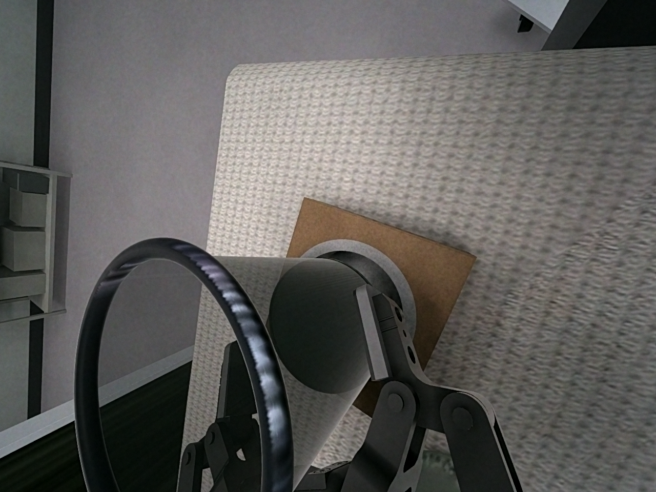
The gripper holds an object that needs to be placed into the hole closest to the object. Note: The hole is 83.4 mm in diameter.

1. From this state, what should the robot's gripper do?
Tilt the object's back end 2.8° to the right and 5.3° toward the bottom of the picture, pivoting on its leading end. Move the object 3.7 mm to the right and 2.0 mm toward the top of the picture. Then guide it straight in.
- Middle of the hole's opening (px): (342, 308)
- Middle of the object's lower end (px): (322, 322)
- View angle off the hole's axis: 27.4°
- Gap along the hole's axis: 24.0 mm
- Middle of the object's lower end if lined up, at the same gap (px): (328, 319)
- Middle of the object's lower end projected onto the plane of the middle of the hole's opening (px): (337, 311)
